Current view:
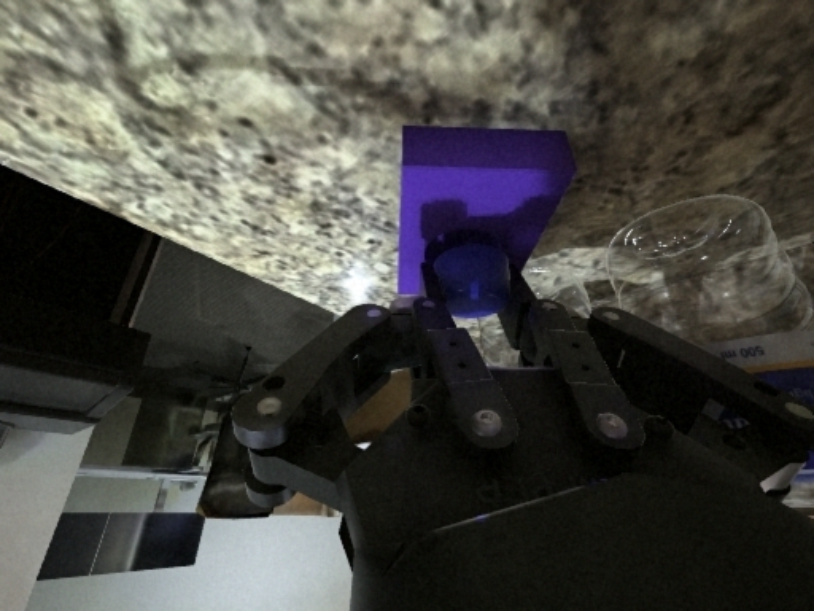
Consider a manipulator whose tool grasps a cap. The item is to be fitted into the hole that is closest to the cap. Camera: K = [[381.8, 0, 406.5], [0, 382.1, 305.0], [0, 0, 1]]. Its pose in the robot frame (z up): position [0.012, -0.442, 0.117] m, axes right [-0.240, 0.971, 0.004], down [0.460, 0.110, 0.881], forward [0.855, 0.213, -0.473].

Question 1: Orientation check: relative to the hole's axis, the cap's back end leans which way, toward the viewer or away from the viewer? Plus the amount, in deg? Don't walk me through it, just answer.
3° away
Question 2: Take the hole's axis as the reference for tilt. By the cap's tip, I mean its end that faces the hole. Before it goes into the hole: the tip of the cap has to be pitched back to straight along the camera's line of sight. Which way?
Away from the lens
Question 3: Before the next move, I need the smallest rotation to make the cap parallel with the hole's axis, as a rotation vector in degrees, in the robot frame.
[0, -4, 0]
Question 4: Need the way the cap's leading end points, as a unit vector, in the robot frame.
[-0.06, -0.01, -1.00]
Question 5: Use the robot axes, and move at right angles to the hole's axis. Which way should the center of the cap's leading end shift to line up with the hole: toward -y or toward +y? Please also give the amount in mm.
3.5 mm -y
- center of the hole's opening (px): (462, 253)
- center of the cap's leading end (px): (470, 264)
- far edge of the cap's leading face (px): (471, 281)
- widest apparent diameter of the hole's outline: 77 px
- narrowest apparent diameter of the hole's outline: 45 px
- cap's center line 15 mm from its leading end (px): (472, 295)
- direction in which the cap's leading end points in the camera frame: [0.00, -0.91, 0.42]
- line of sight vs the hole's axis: 55°
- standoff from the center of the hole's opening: 4.6 mm
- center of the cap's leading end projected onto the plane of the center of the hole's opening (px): (469, 255)
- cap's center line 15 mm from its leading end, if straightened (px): (473, 294)
